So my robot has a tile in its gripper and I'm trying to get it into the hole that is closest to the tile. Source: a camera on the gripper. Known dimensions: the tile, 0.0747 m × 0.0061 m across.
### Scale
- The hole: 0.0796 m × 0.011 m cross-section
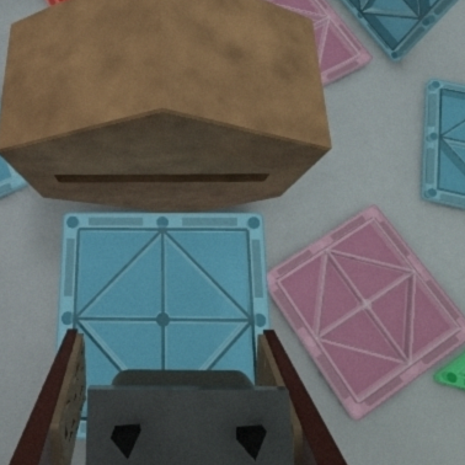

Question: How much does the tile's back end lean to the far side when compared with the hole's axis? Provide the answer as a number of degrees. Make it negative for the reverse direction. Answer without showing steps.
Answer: +4.8
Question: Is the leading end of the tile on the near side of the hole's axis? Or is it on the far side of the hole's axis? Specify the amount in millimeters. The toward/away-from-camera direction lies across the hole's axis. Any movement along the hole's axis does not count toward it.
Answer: 5.2 mm to the far side
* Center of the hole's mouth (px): [160, 178]
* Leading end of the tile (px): [162, 213]
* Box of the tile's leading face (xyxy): [64, 212, 261, 214]
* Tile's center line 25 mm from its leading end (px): [162, 282]
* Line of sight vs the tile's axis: 83.1°
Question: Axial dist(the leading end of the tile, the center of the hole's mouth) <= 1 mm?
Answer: No
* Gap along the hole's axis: 12.3 mm
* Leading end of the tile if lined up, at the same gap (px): [161, 210]
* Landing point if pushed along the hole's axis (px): [162, 182]
